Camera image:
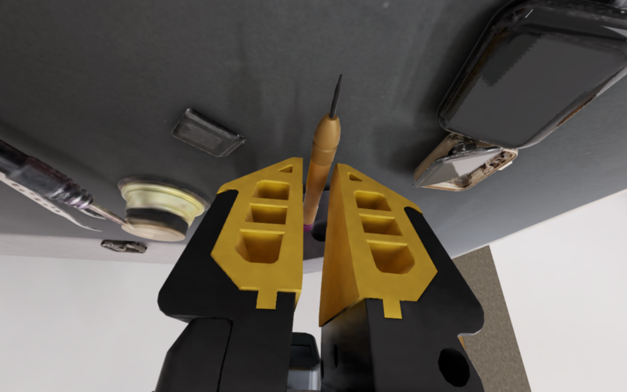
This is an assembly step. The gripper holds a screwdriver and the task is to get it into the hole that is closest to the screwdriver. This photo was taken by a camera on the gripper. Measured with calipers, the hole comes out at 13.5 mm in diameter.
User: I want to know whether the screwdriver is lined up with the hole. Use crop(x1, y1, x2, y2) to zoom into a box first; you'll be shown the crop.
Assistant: crop(250, 180, 350, 280)
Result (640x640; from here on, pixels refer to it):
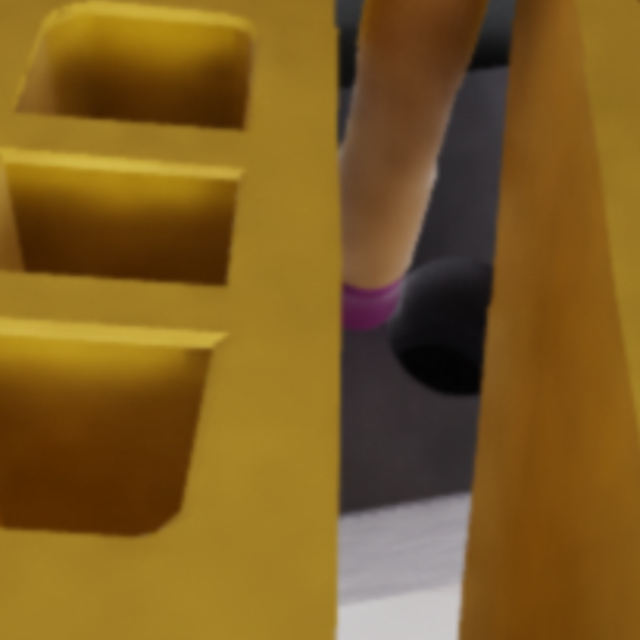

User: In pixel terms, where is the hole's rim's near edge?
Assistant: (442, 393)

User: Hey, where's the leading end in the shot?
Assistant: (356, 294)

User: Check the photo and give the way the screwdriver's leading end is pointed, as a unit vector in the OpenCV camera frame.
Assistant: [-0.12, 0.51, 0.85]

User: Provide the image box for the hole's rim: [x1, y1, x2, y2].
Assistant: [387, 257, 530, 395]

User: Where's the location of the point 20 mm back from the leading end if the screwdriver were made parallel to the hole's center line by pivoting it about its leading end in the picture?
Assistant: (370, 211)

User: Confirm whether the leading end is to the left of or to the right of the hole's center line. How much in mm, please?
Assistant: Left, 10 mm

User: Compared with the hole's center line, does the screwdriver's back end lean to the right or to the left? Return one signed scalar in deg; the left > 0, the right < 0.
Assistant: -1

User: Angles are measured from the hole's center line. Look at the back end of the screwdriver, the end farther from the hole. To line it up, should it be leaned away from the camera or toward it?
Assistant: Toward it

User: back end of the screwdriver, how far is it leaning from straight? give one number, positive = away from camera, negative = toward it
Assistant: +5°

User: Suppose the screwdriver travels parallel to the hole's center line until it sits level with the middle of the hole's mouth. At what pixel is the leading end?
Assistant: (355, 299)

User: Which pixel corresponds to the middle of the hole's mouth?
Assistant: (459, 324)
